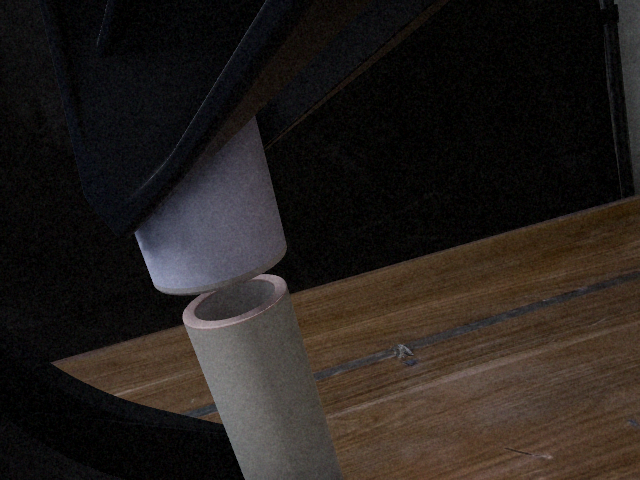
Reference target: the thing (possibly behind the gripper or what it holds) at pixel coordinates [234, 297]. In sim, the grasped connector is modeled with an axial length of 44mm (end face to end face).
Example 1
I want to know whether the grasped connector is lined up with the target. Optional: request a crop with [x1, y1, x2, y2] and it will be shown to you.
[80, 110, 330, 360]
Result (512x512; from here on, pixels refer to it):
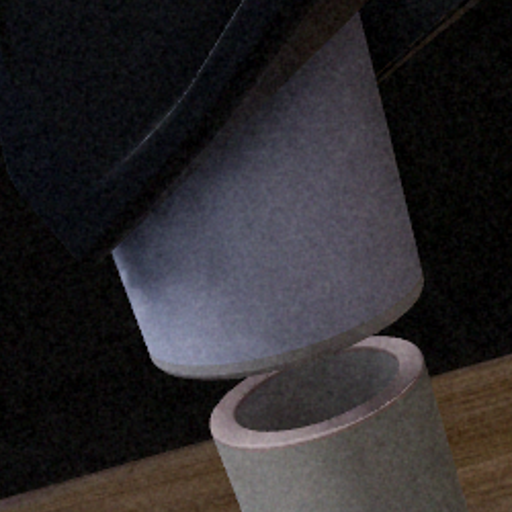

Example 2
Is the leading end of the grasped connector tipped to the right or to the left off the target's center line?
left

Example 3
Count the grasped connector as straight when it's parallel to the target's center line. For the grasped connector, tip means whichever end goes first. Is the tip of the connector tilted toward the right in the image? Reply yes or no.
no

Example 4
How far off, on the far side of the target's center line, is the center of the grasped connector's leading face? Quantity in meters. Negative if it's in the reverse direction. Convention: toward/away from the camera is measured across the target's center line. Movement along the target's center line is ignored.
+0.0034
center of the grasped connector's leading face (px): (291, 315)
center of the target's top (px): (317, 385)
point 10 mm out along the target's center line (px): (292, 311)
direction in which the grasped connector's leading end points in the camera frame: [0.20, 0.92, 0.33]
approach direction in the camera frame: [0.24, 0.92, 0.32]

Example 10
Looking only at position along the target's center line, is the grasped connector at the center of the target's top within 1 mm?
no
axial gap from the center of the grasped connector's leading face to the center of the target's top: 0.0084 m
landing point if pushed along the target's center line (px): (312, 375)
